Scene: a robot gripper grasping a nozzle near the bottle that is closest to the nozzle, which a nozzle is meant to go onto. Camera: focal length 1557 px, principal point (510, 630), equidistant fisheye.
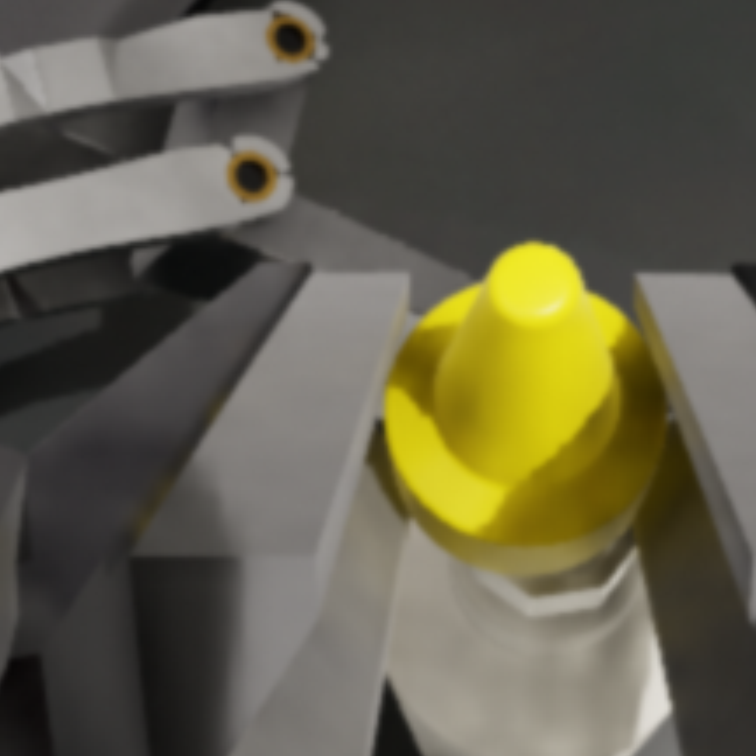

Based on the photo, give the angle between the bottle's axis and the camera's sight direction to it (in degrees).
14.7
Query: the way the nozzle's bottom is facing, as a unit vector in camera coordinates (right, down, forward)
[-0.01, 0.17, 0.99]
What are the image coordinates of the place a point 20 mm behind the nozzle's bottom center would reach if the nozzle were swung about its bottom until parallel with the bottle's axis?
(529, 362)
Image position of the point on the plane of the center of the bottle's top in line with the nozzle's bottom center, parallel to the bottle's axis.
(520, 480)
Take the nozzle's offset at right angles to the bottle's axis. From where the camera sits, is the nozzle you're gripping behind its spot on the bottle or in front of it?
Behind
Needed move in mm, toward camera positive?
1.9 mm
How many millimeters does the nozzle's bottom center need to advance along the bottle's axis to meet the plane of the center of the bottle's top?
Unclear when looking along the axis: probably 4 to 17 mm. A side view would help.
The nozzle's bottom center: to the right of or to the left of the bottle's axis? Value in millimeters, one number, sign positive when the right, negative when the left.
-2.9
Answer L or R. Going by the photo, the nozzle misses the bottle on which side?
L
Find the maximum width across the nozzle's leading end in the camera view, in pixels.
260
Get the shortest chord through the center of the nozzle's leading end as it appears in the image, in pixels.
248
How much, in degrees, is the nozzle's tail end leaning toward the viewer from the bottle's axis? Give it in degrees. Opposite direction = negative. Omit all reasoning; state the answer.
0.3
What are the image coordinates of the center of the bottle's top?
(554, 506)
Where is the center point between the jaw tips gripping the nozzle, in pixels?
(521, 397)
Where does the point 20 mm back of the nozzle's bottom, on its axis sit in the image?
(529, 364)
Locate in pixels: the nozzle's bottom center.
(522, 451)
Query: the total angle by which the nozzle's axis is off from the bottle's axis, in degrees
0.3
